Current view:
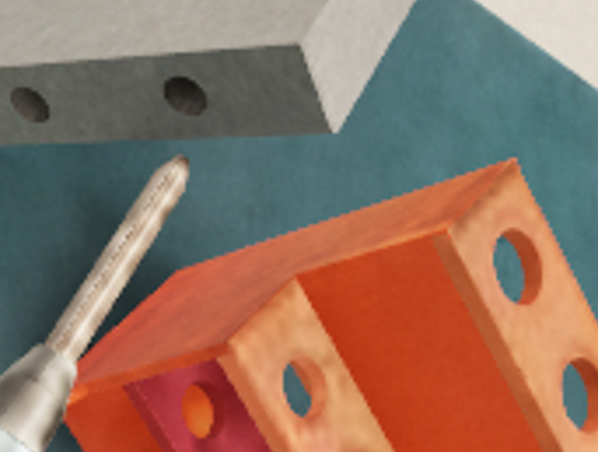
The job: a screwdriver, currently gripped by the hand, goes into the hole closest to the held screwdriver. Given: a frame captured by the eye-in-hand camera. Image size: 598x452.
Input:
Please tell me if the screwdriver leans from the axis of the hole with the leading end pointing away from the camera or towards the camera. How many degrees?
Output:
Towards, 7 deg

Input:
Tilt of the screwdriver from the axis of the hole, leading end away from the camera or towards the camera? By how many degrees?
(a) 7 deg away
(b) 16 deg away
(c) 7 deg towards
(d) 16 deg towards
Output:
c
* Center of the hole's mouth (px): [185, 96]
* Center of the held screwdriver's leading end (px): [182, 160]
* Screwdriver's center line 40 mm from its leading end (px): [31, 398]
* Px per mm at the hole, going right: 7.4
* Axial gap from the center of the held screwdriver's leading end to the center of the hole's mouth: 9 mm
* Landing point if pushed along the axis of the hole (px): [212, 113]
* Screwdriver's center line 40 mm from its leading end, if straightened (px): [39, 381]
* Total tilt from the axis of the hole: 7 deg
